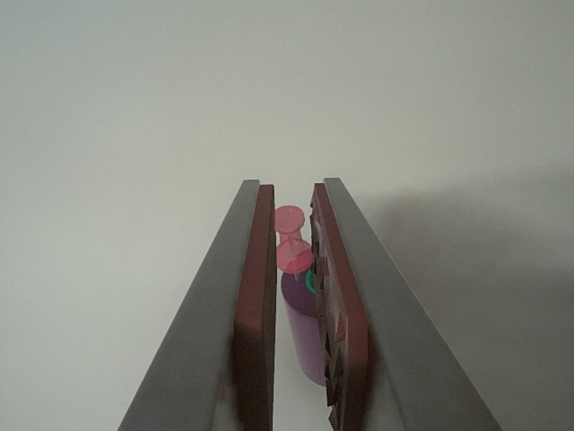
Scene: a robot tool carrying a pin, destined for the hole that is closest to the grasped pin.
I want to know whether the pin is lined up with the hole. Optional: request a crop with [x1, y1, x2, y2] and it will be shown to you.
[210, 190, 380, 360]
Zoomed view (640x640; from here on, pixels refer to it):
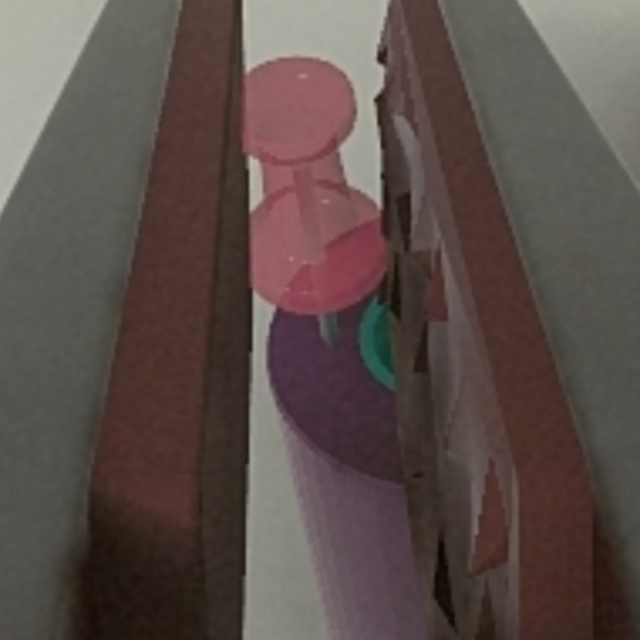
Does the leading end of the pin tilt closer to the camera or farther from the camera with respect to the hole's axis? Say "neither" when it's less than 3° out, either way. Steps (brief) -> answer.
Leading end at (334, 356)
20 mm back along its center line: (297, 145)
If it were straight, that would be at (294, 128)
The difference has a component of 16.9 px closer to the camera
At about 12.17 px/mm, that's 16.9 / 12.17 = 1.4 mm
Its rear end leans asin(1.4 / 20) = 4° that way, so its leading end points farther from the camera
Final answer: farther
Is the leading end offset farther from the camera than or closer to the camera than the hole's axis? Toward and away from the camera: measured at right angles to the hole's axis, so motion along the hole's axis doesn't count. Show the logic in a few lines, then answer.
Leading end at (334, 356), hole at (442, 332)
Gap along the axis ≈ 2.5 mm
Pushed straight in, it lands at (338, 380)
Its miss has a component of 34.5 px closer to the camera
Scale that way ≈ 11.96 px/mm
Offset = 34.5 / 11.96 = 2.9 mm
Final answer: closer
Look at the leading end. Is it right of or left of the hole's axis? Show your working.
Leading end at (334, 356), hole at (442, 332)
Gap along the axis ≈ 2.5 mm
Pushed straight in, it lands at (338, 380)
Its miss has a component of 109.9 px left
Scale that way ≈ 14.91 px/mm
Offset = 109.9 / 14.91 = 7.4 mm
Final answer: left
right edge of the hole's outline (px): (513, 324)
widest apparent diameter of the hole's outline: 142 px
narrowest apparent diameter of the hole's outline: 111 px
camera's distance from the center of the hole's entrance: 9.2 cm
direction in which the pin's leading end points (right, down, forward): [0.12, 0.71, 0.69]
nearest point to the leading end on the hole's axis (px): (440, 308)
